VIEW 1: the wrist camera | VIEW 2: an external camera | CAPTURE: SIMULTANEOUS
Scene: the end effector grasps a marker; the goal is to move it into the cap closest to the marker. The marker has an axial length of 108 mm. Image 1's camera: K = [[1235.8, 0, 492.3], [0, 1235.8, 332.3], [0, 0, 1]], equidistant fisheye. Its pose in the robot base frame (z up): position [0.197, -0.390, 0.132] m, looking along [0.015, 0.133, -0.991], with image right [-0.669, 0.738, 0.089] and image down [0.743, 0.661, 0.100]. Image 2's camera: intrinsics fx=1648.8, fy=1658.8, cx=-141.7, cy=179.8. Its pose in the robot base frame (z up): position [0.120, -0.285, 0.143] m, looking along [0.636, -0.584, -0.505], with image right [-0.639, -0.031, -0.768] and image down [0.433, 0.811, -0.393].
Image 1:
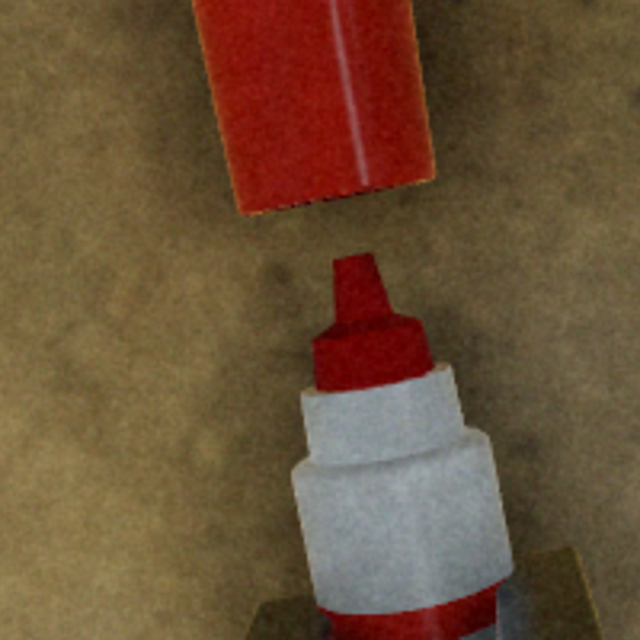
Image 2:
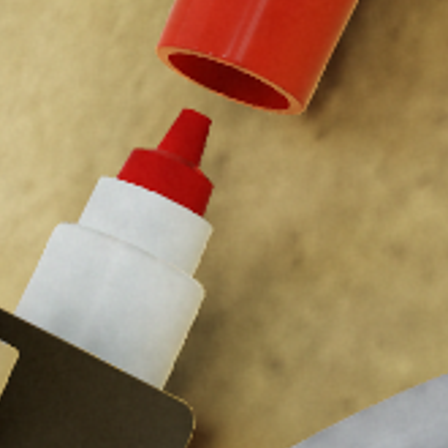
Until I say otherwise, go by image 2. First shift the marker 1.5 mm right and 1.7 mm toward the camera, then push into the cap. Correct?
Not yet. That move goes the wrong way. Move the marker 1.5 mm right and 1.7 mm away from the camera. Then push it straight in.
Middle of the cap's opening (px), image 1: (338, 197)
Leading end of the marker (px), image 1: (352, 255)
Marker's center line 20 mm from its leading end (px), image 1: (398, 498)
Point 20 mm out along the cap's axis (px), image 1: (385, 436)
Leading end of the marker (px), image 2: (197, 115)
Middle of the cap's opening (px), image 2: (228, 81)
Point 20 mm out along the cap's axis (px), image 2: (150, 259)
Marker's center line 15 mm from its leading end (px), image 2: (135, 248)
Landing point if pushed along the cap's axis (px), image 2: (216, 72)
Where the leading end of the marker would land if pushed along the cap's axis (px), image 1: (341, 196)
